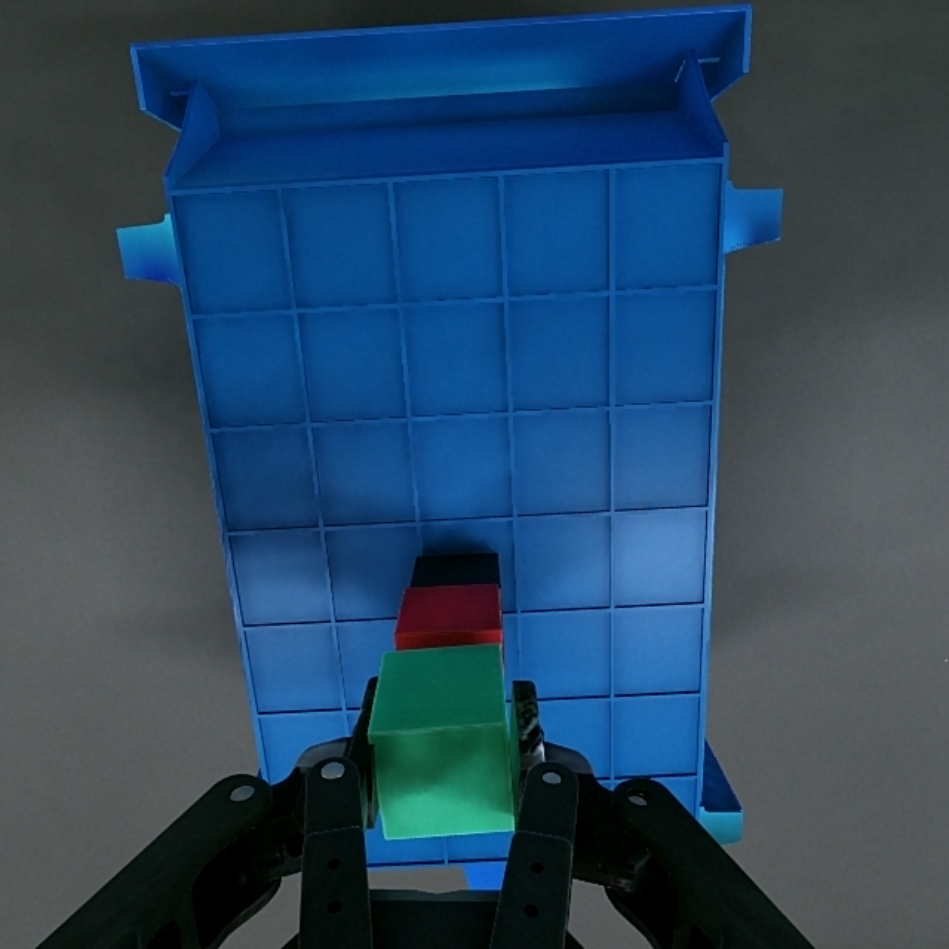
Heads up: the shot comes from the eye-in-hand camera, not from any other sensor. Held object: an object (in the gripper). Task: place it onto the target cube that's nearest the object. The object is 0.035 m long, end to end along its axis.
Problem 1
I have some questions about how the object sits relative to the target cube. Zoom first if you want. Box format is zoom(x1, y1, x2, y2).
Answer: zoom(290, 540, 610, 860)
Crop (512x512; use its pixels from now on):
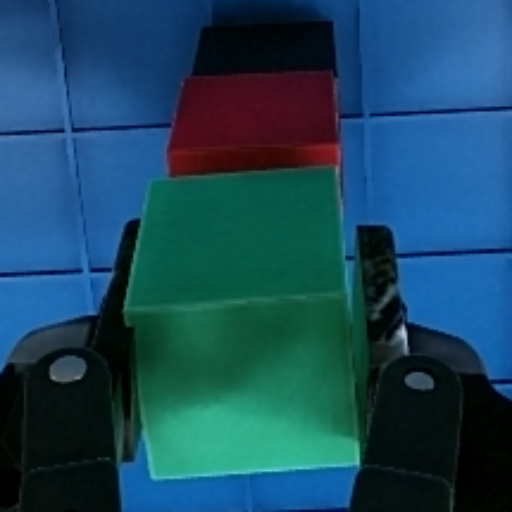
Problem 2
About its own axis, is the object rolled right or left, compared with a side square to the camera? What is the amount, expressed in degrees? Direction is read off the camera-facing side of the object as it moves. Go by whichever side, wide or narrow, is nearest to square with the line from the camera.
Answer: 7° left
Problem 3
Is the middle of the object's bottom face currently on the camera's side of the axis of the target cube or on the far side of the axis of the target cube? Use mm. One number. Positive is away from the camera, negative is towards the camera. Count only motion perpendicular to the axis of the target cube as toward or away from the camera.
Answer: -4
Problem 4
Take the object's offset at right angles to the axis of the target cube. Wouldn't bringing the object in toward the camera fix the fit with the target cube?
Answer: No
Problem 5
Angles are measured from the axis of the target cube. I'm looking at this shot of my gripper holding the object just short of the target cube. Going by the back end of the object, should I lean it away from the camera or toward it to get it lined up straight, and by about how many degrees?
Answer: Toward the camera, 4°
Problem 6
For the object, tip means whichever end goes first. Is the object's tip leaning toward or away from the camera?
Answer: It's leaning toward the camera.
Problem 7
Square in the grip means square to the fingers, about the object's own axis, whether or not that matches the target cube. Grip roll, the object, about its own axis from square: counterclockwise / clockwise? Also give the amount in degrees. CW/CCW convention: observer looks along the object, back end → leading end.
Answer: 5° counterclockwise
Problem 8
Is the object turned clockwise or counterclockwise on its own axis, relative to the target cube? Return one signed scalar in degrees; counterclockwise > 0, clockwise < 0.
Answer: 2
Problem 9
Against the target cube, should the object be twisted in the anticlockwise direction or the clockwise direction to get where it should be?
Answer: clockwise
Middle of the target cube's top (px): x=257, y=223
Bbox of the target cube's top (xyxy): [164, 142, 346, 300]
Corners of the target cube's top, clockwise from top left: x=164, y=150, x=340, y=142, x=346, y=293, x=178, y=300
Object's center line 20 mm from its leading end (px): x=248, y=324
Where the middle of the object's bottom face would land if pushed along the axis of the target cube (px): x=254, y=204
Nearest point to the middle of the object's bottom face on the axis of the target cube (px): x=254, y=268
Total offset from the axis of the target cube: 4 mm
